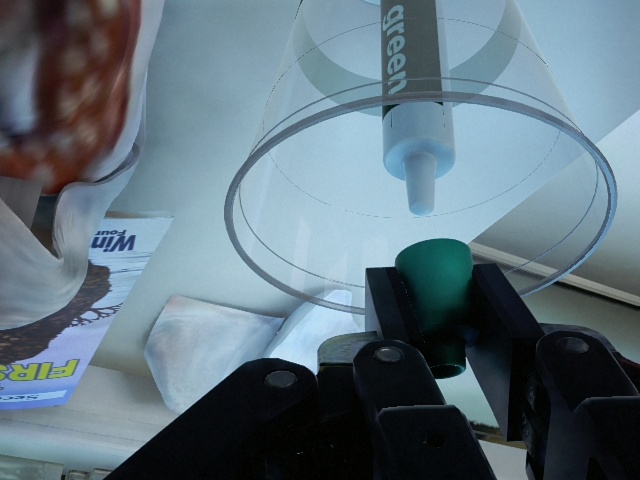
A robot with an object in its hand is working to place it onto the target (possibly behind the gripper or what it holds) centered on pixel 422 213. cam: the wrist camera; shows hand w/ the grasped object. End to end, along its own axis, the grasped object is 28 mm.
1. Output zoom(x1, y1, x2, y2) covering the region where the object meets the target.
zoom(340, 180, 550, 390)
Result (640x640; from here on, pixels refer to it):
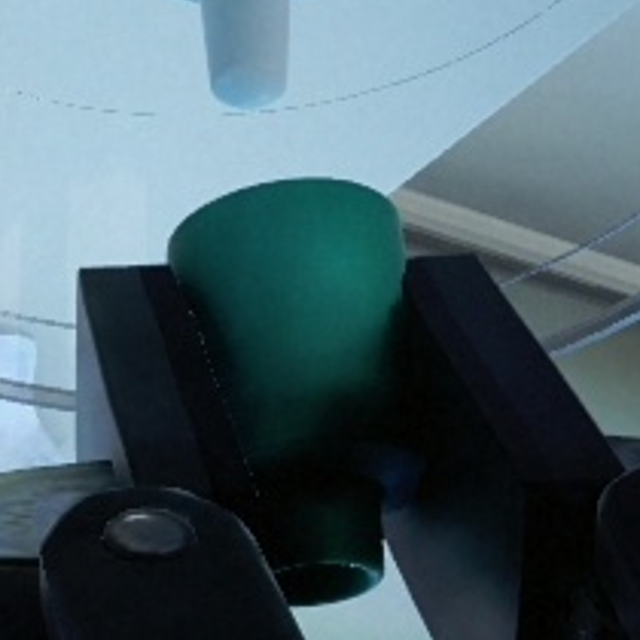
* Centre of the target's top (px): (250, 101)
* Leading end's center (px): (280, 228)
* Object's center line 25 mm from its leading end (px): (308, 549)
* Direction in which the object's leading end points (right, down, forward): [-0.01, -0.88, 0.48]
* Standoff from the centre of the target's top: 11.7 mm
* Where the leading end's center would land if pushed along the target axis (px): (271, 99)
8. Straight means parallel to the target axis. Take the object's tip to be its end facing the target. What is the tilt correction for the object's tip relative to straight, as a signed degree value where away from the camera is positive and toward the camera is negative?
+4.5°
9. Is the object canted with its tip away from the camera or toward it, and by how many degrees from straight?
Tip toward the camera, 4.5°
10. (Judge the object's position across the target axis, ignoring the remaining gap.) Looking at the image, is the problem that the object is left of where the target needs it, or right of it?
It's right of it.
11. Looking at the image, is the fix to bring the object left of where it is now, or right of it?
The fix is to bring it left.
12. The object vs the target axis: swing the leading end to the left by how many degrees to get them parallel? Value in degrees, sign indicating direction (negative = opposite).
-1.0
